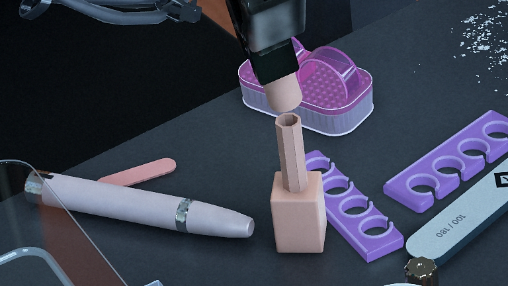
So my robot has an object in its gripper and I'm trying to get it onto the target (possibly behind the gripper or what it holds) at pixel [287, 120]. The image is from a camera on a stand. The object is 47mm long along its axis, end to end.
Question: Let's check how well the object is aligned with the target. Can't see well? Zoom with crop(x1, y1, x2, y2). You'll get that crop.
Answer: crop(230, 50, 330, 150)
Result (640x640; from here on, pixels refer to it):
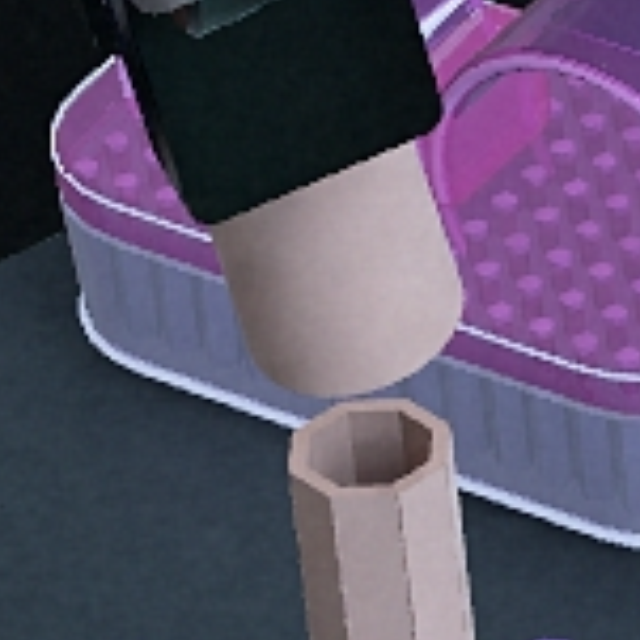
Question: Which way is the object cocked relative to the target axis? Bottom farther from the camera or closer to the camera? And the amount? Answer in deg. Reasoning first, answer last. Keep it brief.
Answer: If it were straight, the object would be seen about 54° from end-on
It's seen about 47° from end-on
Its back end leans 54 - 47 = 7° closer to the camera, so its bottom points farther from the camera
=> farther, 7°
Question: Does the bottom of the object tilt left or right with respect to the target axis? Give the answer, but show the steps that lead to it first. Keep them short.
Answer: Bottom at (354, 315)
10 mm back along its center line: (325, 228)
If it were straight, that would be at (342, 215)
The difference has a component of 18.4 px left
At about 12.57 px/mm, that's 18.4 / 12.57 = 1.5 mm
Its back end leans asin(1.5 / 10) = 9° that way, so its bottom points right
=> right
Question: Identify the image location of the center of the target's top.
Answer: (369, 448)
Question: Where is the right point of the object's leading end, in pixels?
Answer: (463, 290)
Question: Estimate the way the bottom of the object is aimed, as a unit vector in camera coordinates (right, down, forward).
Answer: [0.24, 0.67, 0.70]
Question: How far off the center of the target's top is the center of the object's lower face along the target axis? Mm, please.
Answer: 13.5 mm
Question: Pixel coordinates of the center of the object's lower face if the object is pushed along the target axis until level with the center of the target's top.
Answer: (370, 449)
